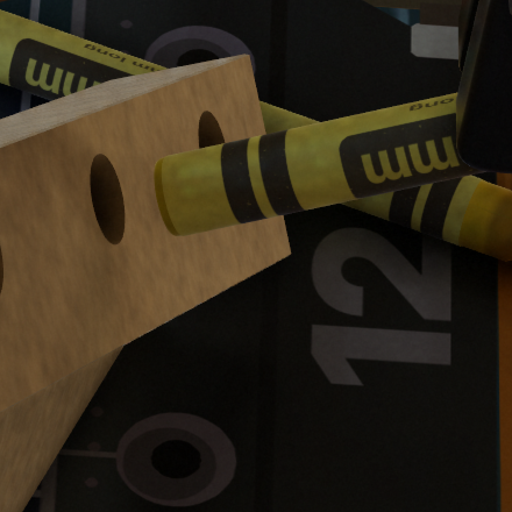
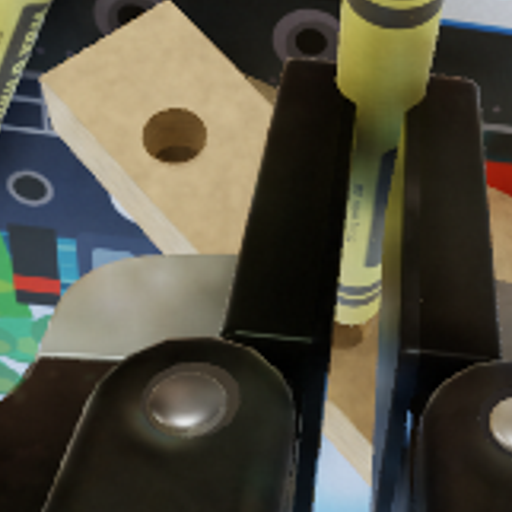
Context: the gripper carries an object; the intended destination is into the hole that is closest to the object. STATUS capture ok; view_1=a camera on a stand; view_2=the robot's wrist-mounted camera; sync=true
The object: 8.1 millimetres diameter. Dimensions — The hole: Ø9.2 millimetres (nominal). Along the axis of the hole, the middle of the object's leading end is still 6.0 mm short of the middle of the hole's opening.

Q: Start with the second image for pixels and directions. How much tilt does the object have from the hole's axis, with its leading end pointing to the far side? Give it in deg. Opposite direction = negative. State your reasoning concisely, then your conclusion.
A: Leading end at (351, 297)
50 mm back along its center line: (378, 101)
If it were straight, that would be at (410, 116)
The difference has a component of 5.3 px to the far side
At about 9.26 px/mm, that's 5.3 / 9.26 = 0.6 mm
Its back end leans asin(0.6 / 50) = 1° that way, so its leading end points to the near side
So: -1
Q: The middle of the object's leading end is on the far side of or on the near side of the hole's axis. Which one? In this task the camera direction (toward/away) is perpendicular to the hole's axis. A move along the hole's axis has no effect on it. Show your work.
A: The second image: leading end at (351, 297), hole at (341, 316)
The first image: leading end at (165, 198), hole at (107, 199)
Let g be the gap along the axis, d the offset away from the second image's camera, and s the offset to the right in the second image
s ≈ 0.5 mm
In the second image it looks 2.7 mm out along the axis: 0.33 g + 0.94 d = 2.7
In the first image it looks 5.7 mm out along the axis: 0.94 g + 0.19 d - 0.27 s = 5.7
Solving: g = 6.1 mm, d = 0.7 mm
So: far side
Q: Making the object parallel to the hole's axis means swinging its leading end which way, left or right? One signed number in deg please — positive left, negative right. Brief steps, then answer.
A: Leading end at (351, 297)
50 mm back along its center line: (378, 101)
If it were straight, that would be at (410, 116)
The difference has a component of 34.9 px left
At about 10.76 px/mm, that's 34.9 / 10.76 = 3.2 mm
Its back end leans asin(3.2 / 50) = 4° that way, so its leading end points right
So: 4
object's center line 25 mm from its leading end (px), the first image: (407, 146)
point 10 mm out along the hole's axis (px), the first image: (201, 181)
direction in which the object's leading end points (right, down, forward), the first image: [-0.95, 0.20, 0.22]
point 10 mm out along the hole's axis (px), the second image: (349, 291)
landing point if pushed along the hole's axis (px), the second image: (346, 311)
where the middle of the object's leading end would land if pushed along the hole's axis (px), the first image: (109, 208)
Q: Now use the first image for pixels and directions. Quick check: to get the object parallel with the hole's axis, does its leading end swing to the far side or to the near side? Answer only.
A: far side
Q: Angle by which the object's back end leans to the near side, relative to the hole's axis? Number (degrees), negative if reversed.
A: -3
